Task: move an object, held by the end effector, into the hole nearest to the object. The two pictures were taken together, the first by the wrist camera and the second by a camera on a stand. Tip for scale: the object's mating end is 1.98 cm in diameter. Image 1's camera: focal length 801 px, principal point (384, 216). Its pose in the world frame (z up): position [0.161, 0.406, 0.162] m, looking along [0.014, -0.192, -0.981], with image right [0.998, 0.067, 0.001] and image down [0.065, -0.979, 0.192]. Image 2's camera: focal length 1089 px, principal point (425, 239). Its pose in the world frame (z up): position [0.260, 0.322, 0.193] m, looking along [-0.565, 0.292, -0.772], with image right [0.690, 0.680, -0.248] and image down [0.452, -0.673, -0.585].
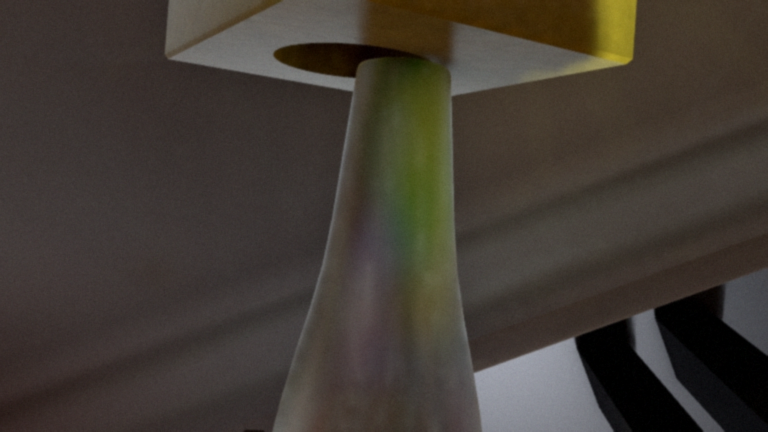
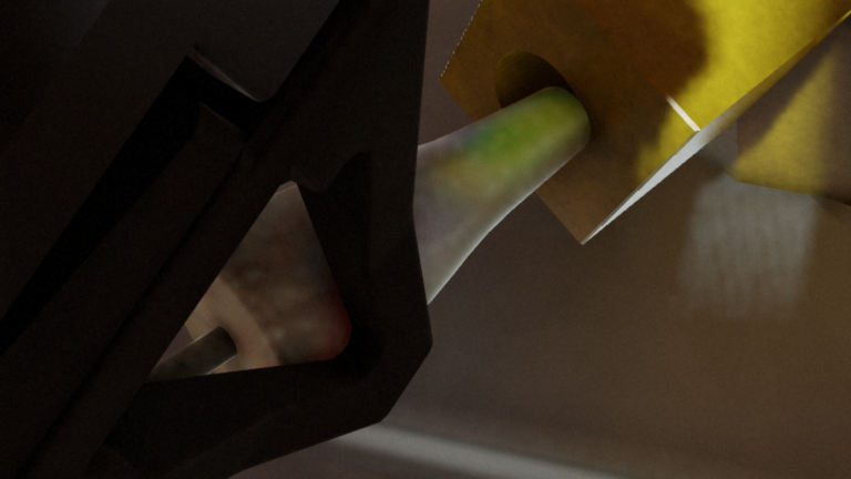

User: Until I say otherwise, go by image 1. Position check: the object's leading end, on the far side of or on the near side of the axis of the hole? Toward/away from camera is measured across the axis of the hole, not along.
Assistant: Near side

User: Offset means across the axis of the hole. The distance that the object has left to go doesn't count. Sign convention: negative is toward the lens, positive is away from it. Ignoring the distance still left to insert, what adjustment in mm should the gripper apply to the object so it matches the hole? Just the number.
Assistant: 1

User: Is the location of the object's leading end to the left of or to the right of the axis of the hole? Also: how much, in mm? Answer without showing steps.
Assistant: 6 mm right

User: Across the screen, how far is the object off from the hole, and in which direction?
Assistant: 6 mm to the right

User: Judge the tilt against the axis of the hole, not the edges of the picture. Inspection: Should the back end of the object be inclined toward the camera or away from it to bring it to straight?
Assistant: The back end should be inclined 3.1° away from the camera.

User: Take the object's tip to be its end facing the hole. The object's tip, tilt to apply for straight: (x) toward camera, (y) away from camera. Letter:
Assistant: x
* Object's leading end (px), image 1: (404, 68)
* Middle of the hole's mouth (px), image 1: (354, 62)
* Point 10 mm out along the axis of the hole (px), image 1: (349, 140)
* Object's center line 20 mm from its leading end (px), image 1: (393, 225)
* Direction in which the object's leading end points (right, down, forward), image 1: [0.07, -0.99, 0.07]
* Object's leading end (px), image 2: (564, 117)
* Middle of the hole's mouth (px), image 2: (538, 105)
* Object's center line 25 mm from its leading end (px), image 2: (458, 188)
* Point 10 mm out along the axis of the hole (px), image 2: (497, 133)
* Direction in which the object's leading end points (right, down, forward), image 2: [0.73, -0.49, 0.48]
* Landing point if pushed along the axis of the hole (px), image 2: (566, 116)
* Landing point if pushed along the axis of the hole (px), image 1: (404, 65)
